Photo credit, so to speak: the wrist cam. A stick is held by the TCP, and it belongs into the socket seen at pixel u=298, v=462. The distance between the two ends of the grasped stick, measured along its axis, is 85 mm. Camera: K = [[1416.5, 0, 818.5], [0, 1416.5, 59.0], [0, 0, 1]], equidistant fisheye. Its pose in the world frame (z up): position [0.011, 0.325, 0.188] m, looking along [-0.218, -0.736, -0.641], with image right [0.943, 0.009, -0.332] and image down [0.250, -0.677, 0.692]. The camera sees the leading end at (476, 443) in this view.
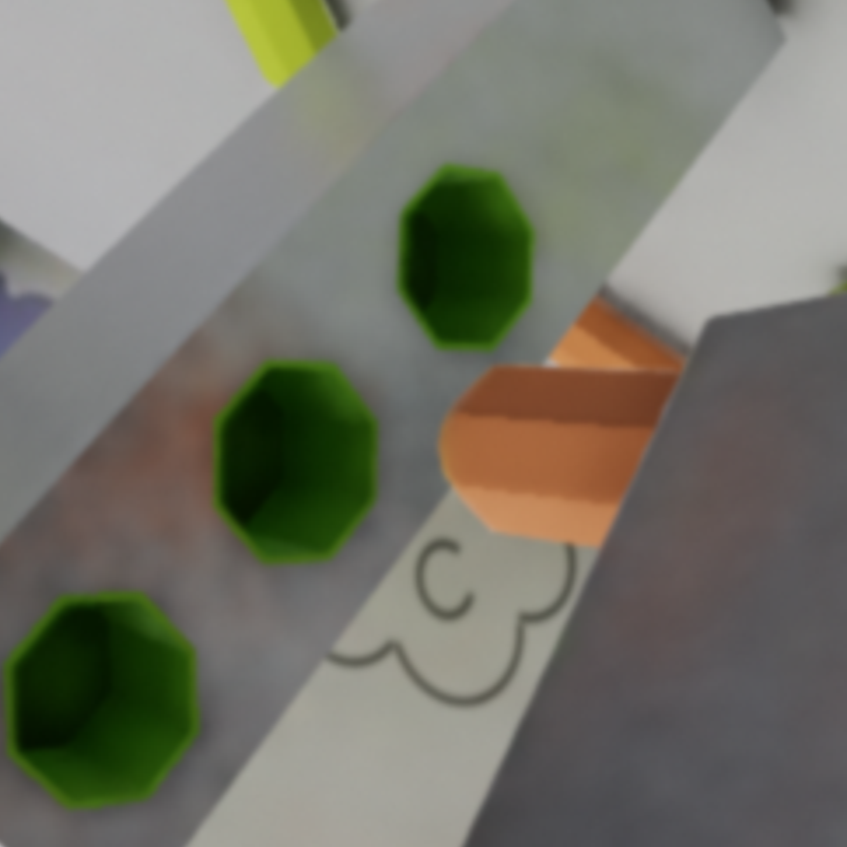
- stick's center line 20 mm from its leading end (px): (616, 457)
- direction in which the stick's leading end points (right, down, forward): [-0.83, 0.11, 0.55]
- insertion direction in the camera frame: [-0.83, 0.10, 0.54]
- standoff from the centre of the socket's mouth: 0.0139 m
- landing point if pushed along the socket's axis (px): (393, 433)
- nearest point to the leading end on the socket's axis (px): (379, 476)
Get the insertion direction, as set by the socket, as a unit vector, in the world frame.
[-0.88, -0.48, 0.00]
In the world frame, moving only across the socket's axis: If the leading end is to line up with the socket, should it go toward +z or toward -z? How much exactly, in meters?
+z, 0.0103 m
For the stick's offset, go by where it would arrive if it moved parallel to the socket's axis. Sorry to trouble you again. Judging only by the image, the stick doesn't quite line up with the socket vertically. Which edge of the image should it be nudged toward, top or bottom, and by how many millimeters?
Bottom, 4.8 mm
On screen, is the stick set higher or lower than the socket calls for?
higher
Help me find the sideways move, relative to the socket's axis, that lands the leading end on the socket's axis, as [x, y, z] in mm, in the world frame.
[-4.3, 7.9, 10.3]
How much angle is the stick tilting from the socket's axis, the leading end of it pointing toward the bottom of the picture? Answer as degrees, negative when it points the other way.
0
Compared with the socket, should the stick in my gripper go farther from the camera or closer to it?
It should go closer to the camera.
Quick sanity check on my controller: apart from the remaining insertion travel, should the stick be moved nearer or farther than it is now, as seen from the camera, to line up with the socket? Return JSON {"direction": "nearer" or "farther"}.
{"direction": "nearer"}
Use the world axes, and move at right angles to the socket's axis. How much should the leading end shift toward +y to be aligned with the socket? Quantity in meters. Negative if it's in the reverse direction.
0.0079
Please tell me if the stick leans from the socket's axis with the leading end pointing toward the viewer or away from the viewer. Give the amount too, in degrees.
0°
